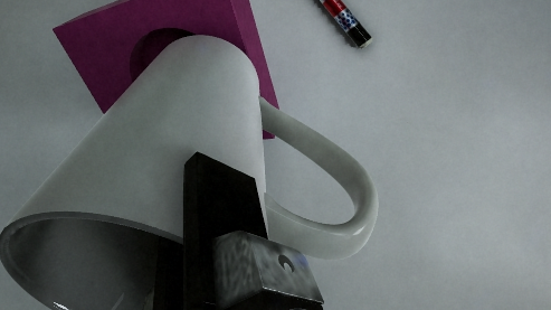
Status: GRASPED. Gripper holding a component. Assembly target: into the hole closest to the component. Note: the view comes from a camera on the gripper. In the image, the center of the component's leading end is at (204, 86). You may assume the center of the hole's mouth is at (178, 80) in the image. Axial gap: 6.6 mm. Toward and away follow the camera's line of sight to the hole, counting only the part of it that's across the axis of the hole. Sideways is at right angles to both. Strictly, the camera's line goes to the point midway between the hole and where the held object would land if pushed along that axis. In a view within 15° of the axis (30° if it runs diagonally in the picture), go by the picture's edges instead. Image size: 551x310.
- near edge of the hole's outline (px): (203, 39)
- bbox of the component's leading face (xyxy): [152, 34, 259, 128]
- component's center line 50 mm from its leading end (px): (187, 136)
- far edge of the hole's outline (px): (157, 113)
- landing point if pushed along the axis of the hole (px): (207, 81)

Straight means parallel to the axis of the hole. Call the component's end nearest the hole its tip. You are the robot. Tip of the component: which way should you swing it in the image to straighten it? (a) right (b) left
a

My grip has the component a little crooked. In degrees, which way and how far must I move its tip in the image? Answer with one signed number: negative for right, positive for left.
-6°

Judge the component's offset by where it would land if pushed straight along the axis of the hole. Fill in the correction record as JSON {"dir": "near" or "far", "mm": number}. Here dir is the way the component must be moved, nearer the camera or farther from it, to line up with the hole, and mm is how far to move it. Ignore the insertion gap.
{"dir": "far", "mm": 13}

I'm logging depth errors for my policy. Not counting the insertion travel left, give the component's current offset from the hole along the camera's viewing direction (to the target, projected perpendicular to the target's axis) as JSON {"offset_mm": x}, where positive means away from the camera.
{"offset_mm": -13}
